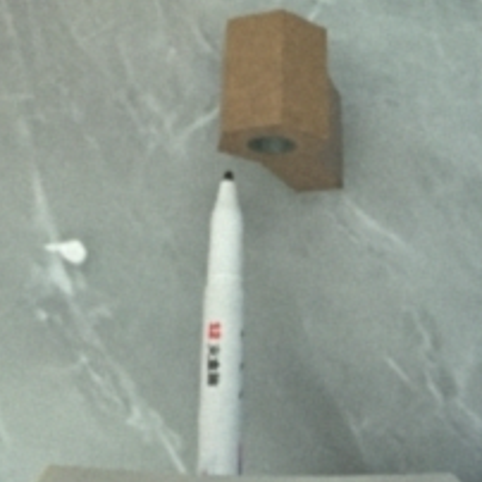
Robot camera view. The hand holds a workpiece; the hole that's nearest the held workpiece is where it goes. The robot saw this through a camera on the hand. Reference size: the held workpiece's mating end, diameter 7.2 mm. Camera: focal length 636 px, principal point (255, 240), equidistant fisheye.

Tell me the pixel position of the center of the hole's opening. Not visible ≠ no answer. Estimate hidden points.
(271, 145)
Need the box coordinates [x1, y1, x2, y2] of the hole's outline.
[249, 137, 292, 152]
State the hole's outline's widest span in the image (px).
42
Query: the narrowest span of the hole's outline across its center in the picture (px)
15
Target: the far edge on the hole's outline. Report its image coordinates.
(270, 152)
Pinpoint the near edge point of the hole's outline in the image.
(272, 137)
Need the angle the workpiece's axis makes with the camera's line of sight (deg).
61
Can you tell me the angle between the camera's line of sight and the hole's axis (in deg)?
70
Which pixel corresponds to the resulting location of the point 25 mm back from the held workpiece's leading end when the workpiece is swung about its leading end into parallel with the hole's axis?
(225, 263)
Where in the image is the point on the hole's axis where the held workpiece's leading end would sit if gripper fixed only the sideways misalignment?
(270, 168)
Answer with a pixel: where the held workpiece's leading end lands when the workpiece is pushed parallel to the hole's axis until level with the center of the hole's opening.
(229, 148)
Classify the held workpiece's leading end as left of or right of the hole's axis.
Left
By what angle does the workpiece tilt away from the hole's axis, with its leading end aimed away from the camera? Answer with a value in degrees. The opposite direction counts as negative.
11
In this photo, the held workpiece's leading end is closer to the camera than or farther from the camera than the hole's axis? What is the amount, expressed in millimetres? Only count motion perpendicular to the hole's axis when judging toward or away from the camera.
3.5 mm farther
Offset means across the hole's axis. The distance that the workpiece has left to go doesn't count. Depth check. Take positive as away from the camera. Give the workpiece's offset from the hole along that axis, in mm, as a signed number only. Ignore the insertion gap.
+3.5
